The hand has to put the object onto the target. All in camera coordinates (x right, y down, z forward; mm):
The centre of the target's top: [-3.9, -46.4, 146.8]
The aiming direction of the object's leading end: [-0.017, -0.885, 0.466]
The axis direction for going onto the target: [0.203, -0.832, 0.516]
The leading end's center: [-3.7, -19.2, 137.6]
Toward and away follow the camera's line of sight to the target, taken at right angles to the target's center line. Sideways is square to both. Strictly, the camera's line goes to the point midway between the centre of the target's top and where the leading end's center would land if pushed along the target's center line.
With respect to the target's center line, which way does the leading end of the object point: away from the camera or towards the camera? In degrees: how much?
1 degree towards
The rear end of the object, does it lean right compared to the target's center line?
Yes
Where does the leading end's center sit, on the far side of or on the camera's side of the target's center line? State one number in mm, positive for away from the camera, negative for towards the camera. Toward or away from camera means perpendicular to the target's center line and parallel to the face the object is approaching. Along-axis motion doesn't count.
5.0
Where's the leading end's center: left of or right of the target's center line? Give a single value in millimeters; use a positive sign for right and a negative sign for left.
7.2
